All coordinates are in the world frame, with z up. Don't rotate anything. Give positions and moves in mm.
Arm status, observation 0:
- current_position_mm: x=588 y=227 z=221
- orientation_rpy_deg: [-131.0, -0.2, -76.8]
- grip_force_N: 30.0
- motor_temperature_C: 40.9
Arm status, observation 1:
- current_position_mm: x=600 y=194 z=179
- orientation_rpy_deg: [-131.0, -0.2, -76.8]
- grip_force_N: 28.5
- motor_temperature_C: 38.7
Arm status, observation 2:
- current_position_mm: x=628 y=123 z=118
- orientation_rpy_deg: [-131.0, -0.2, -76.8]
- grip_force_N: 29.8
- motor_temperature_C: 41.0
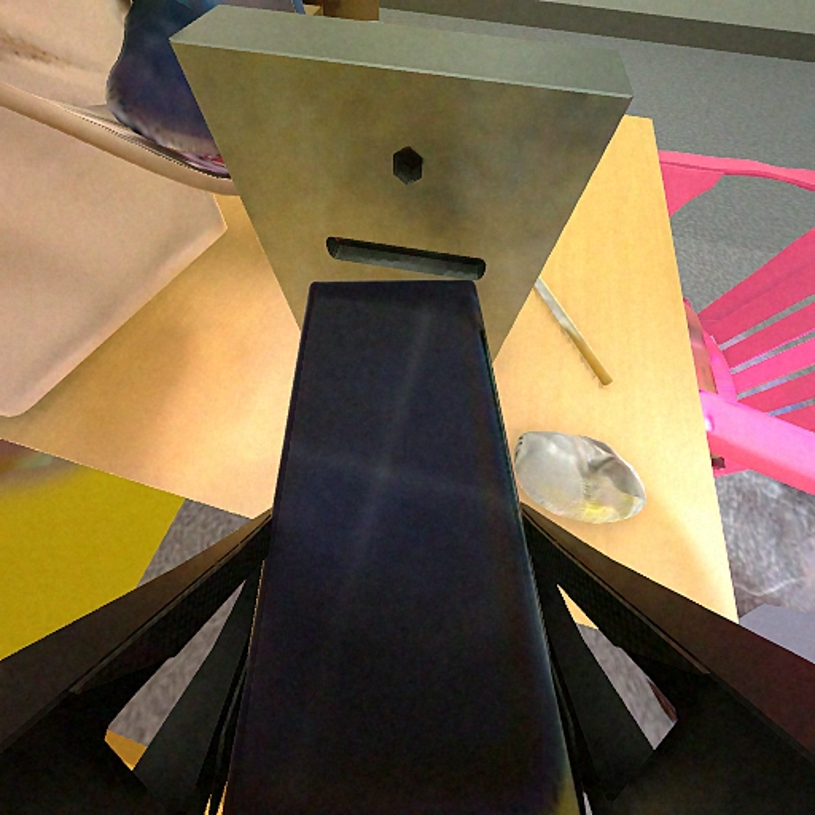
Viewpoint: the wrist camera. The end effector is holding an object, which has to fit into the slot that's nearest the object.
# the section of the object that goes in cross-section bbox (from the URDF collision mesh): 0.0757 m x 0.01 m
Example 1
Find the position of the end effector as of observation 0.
x=588 y=227 z=221

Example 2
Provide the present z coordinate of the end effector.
118
